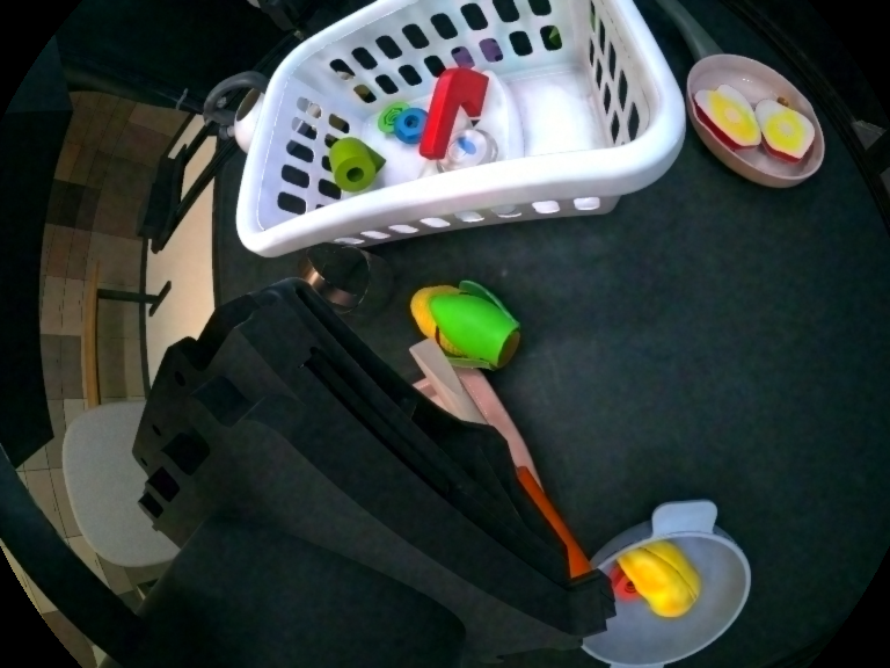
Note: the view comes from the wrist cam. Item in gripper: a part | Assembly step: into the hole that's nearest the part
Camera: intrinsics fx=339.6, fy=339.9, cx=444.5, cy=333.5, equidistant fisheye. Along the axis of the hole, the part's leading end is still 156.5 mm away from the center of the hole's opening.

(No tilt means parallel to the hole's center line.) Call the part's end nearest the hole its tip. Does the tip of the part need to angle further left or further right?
Further right
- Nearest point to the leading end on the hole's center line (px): [419, 340]
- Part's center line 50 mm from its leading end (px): [478, 432]
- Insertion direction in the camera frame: [-0.36, -0.80, 0.49]
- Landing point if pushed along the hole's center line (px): [356, 176]
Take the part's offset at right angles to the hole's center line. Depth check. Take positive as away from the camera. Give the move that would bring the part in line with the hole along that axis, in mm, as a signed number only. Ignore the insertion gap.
-2
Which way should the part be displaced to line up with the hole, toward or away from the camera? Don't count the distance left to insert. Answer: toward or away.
toward
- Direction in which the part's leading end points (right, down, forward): [-0.54, -0.83, 0.18]
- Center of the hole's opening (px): [355, 174]
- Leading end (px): [420, 342]
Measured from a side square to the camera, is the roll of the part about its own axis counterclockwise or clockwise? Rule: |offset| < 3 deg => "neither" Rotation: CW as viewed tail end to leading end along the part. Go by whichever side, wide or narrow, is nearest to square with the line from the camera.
Clockwise
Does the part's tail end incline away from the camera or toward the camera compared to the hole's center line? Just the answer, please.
Away
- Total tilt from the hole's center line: 21 deg
